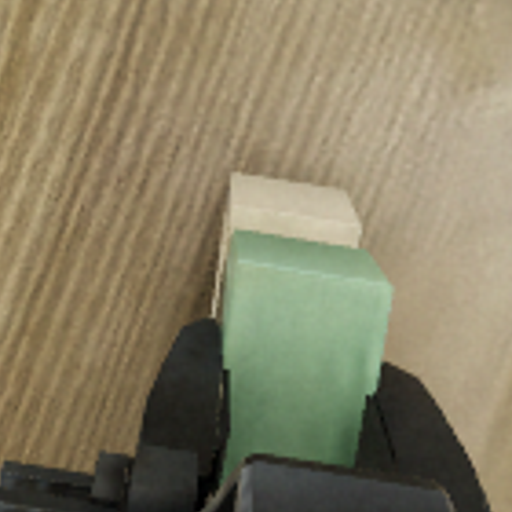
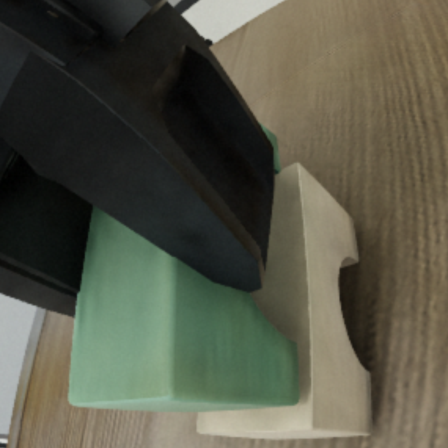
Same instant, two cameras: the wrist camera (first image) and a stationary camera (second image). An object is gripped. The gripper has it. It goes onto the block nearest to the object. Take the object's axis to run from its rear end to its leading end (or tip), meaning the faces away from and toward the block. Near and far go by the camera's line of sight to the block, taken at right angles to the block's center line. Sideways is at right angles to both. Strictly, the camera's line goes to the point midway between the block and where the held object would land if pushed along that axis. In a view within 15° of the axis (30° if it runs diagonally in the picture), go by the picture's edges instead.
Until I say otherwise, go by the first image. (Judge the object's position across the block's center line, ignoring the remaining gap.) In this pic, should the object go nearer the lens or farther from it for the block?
Nearer
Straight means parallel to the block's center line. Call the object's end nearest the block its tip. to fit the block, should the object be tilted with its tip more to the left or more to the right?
right
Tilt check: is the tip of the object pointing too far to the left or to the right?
left
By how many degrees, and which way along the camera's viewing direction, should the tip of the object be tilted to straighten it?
4.6° toward the camera
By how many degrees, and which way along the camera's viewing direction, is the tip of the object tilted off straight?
4.6° away from the camera
